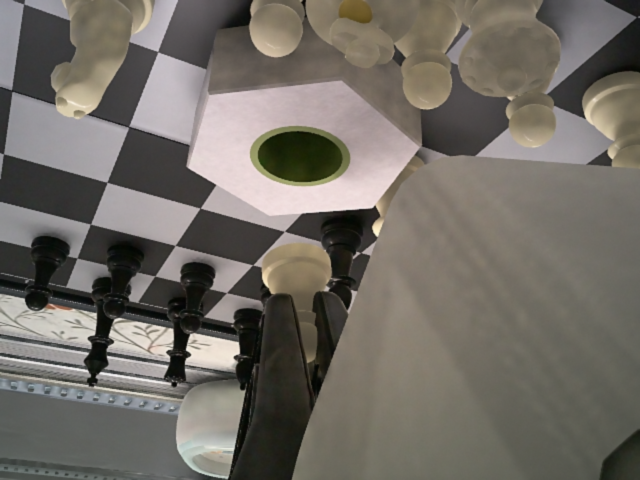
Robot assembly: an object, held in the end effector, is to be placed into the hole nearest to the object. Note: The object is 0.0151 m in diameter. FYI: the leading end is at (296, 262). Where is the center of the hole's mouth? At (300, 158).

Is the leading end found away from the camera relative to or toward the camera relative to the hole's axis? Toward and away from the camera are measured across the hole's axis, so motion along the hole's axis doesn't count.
away
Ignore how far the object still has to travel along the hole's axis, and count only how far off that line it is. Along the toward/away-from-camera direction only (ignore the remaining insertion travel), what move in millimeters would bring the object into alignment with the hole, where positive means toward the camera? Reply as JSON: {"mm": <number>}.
{"mm": 11}
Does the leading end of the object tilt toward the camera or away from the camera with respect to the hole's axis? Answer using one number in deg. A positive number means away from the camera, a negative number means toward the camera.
8
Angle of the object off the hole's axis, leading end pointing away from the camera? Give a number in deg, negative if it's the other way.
8
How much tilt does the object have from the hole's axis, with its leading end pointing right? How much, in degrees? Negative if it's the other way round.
-6
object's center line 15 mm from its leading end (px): (300, 322)
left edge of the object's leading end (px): (261, 263)
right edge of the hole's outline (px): (342, 160)
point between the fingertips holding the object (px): (298, 313)
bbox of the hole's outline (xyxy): [257, 131, 342, 182]
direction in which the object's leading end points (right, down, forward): [-0.08, -0.80, 0.60]
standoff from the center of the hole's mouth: 20 mm
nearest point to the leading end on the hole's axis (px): (295, 238)
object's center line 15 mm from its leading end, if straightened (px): (292, 326)
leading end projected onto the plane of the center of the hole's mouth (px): (300, 185)
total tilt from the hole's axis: 10°
